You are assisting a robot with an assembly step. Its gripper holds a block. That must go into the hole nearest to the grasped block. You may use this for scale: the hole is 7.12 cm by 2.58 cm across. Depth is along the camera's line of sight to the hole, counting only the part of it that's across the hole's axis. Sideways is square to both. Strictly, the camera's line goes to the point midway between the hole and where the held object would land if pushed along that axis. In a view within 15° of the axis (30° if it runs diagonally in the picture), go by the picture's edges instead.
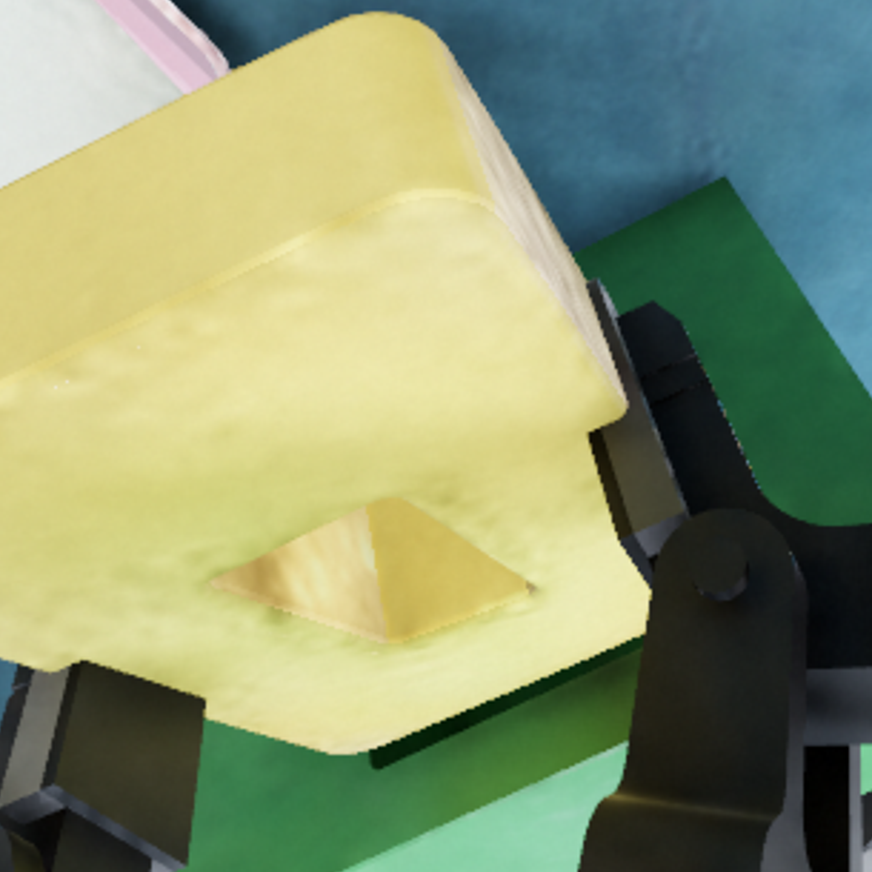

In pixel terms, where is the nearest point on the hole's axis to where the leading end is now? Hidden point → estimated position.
[517, 586]
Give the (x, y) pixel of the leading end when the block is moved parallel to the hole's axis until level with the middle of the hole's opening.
[554, 623]
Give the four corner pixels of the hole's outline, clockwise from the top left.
[360, 626], [700, 461], [757, 593], [370, 773]
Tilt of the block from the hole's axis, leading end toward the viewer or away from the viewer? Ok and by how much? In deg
10° away
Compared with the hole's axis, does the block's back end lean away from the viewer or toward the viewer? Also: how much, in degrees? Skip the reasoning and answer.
10° toward
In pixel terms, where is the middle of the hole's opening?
[542, 611]
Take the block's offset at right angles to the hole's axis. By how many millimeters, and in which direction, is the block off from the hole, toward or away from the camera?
3.3 mm toward the camera
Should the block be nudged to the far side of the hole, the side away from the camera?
Yes
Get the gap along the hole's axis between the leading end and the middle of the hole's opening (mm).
10.1
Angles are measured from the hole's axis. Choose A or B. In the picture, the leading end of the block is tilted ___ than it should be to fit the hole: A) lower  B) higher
B
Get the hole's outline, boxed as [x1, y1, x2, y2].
[360, 461, 757, 773]
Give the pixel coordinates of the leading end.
[529, 598]
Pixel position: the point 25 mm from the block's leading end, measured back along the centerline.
[467, 554]
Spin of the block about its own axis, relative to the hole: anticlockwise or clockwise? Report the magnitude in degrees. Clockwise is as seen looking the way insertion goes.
1° clockwise
